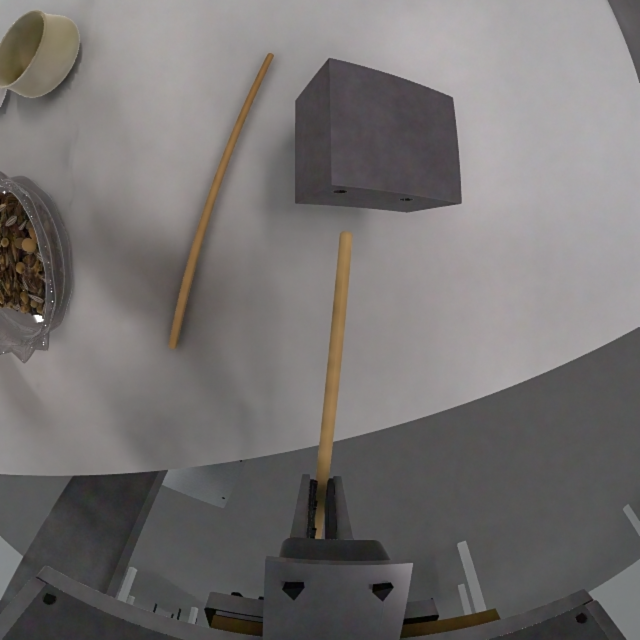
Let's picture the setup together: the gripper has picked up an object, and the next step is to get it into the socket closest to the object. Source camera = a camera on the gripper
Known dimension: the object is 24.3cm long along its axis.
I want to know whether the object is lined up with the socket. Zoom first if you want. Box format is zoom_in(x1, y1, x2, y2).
zoom_in(270, 170, 420, 320)
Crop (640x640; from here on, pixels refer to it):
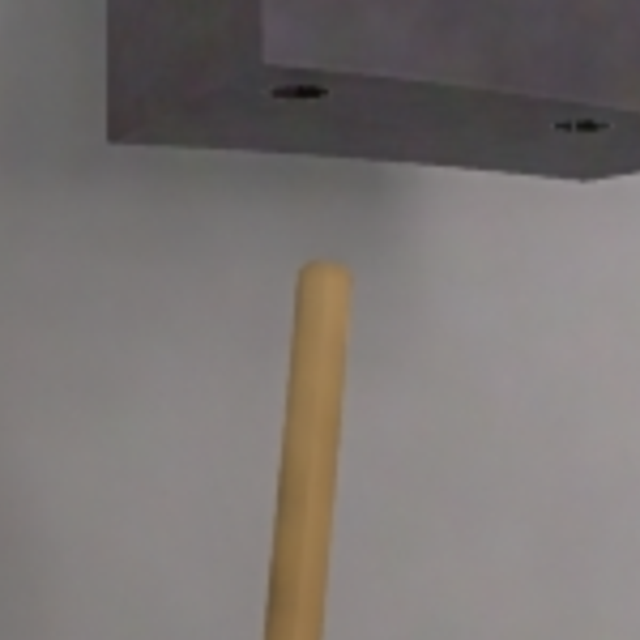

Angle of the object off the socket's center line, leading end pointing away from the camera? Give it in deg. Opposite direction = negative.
-3

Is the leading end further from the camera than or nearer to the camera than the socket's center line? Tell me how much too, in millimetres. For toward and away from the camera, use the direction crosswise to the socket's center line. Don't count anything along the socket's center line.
7.0 mm nearer

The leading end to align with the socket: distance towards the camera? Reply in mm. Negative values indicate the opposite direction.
-7.0

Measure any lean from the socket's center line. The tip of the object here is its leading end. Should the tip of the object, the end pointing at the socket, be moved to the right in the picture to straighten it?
No

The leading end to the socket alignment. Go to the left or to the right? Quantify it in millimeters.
2.4 mm left

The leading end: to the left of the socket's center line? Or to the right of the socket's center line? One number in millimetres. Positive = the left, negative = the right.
-2.4
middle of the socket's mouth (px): [297, 92]
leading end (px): [326, 262]
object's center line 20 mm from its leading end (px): [306, 487]
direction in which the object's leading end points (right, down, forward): [0.08, -0.97, -0.24]
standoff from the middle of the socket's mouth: 16.8 mm
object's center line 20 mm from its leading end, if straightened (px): [327, 489]
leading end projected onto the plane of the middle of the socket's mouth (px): [323, 76]
